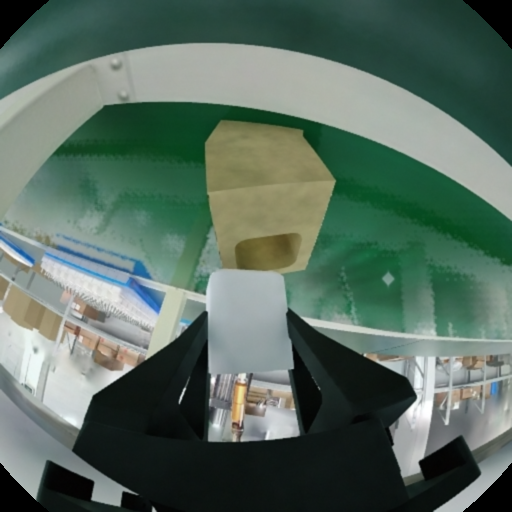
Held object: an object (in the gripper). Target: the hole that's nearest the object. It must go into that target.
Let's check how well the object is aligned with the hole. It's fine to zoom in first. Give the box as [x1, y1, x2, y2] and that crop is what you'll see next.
[130, 200, 340, 410]
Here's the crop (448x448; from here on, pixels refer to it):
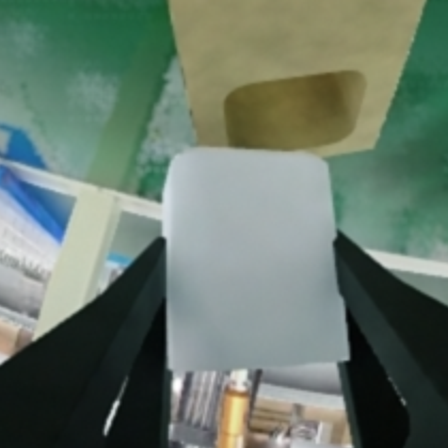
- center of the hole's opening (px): (294, 117)
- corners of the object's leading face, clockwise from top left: (176, 141), (333, 151), (288, 198), (162, 194)
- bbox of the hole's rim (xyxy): [223, 70, 367, 156]
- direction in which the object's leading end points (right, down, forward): [-0.07, -0.88, 0.47]
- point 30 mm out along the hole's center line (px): (320, 215)
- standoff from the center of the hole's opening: 16.4 mm
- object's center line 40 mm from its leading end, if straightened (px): (271, 331)
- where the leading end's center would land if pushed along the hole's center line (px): (231, 122)
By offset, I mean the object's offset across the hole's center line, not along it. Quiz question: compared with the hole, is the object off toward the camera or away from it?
Toward it
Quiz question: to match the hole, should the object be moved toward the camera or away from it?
Away from it
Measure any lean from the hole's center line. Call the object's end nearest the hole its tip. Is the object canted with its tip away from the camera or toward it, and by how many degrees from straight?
Tip toward the camera, 5°
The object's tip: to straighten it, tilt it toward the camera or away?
Away, by 5°.
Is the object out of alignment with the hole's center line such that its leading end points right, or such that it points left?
right
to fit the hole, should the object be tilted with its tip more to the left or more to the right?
left
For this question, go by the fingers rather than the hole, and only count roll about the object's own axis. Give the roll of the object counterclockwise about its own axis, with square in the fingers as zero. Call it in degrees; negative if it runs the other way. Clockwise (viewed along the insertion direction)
-15
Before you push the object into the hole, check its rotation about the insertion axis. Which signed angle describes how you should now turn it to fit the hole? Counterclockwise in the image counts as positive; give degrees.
+15°
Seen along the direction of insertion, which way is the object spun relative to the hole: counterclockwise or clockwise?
It's spun clockwise.
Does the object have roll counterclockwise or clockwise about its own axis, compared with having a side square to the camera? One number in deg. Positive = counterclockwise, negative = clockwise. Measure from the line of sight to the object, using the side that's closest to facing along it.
-14
